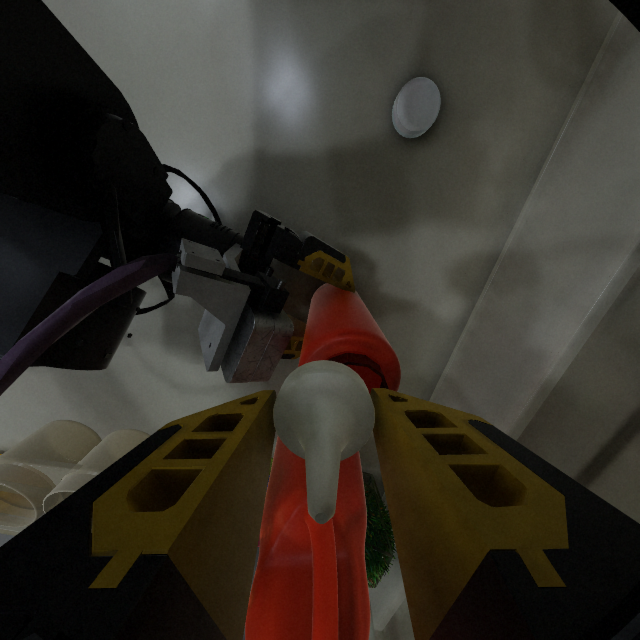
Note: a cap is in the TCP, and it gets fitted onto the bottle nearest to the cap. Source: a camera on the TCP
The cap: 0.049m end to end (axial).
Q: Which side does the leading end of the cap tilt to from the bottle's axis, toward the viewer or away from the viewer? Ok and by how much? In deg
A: 11° away
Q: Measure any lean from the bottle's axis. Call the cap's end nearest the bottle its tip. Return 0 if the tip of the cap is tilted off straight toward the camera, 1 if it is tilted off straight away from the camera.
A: 1
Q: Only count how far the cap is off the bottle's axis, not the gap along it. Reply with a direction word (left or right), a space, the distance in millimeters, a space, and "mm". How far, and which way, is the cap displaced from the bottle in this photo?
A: left 12.8 mm
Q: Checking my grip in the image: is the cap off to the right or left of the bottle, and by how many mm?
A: Left, 12.8 mm
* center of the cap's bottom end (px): (324, 402)
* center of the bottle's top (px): (351, 394)
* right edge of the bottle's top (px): (389, 391)
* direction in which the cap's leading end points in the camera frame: [0.03, -0.16, 0.99]
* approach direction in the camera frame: [0.01, -0.34, 0.94]
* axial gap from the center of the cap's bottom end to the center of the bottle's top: 5.3 mm
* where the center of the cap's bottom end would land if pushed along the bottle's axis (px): (323, 395)
